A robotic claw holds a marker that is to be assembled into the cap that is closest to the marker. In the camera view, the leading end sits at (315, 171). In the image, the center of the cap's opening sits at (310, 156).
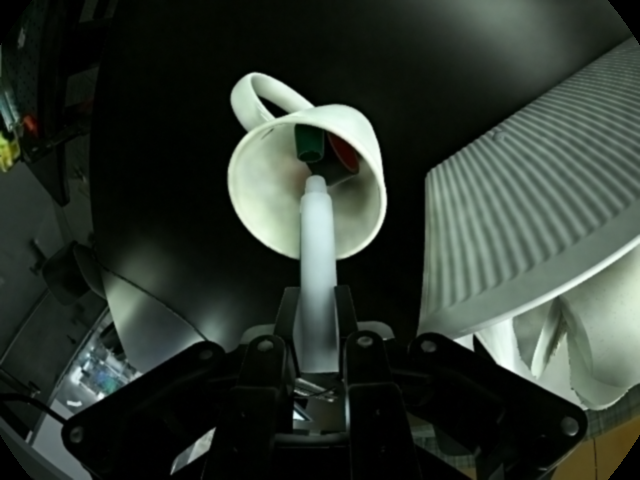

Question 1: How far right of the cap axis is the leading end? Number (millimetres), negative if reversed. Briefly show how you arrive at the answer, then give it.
Leading end at (315, 171), cap at (310, 156)
Gap along the axis ≈ 8.8 mm
Pushed straight in, it lands at (315, 159)
Its miss has a component of 4.6 px right
Scale that way ≈ 1.63 px/mm
Offset = 4.6 / 1.63 = 2.8 mm
=> +2.8

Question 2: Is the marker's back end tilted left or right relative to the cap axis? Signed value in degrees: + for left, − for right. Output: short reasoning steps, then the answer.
Leading end at (315, 171)
50 mm back along its center line: (317, 246)
If it were straight, that would be at (318, 254)
The difference has a component of 1.1 px left
At about 1.87 px/mm, that's 1.1 / 1.87 = 0.6 mm
Its back end leans asin(0.6 / 50) = 1° that way, so its leading end points right
=> +1

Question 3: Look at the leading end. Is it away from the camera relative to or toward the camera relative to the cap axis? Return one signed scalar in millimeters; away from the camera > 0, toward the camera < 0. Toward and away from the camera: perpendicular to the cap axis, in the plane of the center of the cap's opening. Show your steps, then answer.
Leading end at (315, 171), cap at (310, 156)
Gap along the axis ≈ 8.8 mm
Pushed straight in, it lands at (315, 159)
Its miss has a component of 2.6 px away from the camera
Scale that way ≈ 0.75 px/mm
Offset = 2.6 / 0.75 = 3.5 mm
=> +3.5

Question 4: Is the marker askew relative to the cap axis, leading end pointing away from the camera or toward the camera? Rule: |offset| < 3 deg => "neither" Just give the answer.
Away
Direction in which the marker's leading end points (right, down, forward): [-0.03, -0.90, 0.44]
